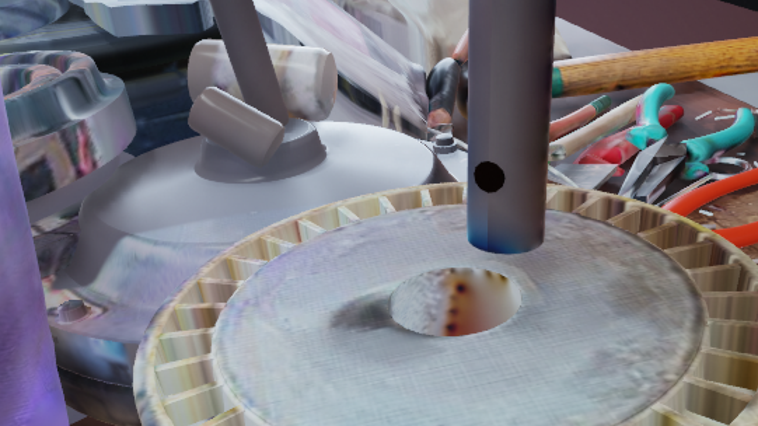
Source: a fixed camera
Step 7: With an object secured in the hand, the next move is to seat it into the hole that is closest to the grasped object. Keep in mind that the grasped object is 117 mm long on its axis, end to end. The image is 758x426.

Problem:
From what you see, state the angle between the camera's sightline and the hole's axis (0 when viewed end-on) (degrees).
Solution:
60
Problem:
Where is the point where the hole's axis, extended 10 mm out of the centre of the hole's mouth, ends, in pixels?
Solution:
(451, 255)
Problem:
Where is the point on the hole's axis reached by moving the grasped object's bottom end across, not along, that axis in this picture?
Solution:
(448, 219)
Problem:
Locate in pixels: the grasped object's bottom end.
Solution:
(505, 239)
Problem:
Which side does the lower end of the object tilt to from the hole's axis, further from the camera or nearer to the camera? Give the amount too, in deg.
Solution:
3° nearer
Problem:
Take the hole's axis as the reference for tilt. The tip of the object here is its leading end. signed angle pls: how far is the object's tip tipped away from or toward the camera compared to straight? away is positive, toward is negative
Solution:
-3°
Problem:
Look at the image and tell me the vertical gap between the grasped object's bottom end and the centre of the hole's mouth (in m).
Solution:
0.0180
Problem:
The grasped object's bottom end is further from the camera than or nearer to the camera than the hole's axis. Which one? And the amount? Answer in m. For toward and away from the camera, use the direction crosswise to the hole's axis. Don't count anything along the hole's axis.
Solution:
0.0102 m nearer
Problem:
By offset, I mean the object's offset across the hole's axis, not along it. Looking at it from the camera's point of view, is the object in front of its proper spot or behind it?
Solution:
front
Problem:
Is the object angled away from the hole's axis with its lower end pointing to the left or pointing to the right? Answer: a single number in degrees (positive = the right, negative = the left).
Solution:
-4
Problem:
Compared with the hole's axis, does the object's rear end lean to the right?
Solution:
Yes
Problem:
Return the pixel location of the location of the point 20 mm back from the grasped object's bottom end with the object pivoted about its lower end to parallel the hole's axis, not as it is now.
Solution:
(501, 134)
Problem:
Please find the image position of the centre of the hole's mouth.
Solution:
(454, 299)
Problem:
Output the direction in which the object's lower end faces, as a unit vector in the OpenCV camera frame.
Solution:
[0.02, 0.91, 0.41]
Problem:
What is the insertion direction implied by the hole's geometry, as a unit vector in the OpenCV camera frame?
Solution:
[0.09, 0.89, 0.45]
